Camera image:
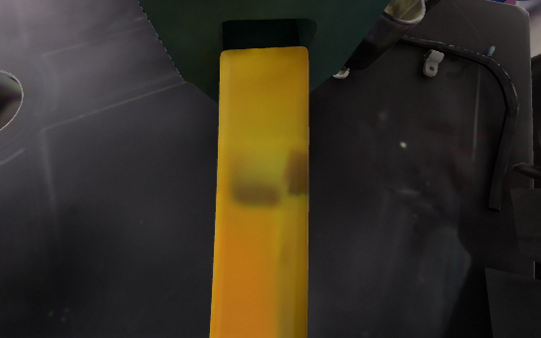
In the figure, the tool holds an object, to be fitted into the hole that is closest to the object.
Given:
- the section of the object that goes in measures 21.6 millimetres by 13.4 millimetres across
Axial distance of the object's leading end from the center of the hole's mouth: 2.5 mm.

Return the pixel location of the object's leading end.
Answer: (265, 57)
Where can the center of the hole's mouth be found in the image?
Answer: (266, 44)
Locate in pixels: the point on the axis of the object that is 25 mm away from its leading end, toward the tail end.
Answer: (260, 155)
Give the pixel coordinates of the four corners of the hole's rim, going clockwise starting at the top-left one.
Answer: (215, 20), (321, 17), (303, 62), (223, 65)
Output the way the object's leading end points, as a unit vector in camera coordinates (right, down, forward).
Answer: [0.05, -1.00, 0.08]
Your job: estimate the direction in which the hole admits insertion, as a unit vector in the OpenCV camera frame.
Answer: [-0.08, -0.96, 0.26]
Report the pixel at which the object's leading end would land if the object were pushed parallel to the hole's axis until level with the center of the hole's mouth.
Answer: (264, 49)
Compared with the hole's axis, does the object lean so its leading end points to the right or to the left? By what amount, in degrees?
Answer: 9° right
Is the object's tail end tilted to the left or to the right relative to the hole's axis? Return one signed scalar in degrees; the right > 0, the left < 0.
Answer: -9
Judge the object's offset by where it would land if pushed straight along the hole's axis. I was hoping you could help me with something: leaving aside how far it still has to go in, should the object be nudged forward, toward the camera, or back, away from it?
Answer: forward
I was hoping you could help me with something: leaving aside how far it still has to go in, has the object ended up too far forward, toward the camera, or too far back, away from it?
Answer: back
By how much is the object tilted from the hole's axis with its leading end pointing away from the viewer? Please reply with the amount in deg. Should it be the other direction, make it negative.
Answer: -10
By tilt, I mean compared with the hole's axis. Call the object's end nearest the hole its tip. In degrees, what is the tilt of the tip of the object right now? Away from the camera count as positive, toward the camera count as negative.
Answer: -10°
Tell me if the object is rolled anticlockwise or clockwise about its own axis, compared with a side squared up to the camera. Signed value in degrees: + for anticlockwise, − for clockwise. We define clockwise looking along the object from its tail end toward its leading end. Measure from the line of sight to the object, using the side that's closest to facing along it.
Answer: 5
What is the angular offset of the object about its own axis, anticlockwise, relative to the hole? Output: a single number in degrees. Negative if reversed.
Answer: 8
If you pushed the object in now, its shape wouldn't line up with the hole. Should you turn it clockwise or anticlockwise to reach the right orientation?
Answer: Turn it clockwise.
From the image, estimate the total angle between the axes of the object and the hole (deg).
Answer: 13
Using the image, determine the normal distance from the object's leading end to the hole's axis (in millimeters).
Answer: 1.7
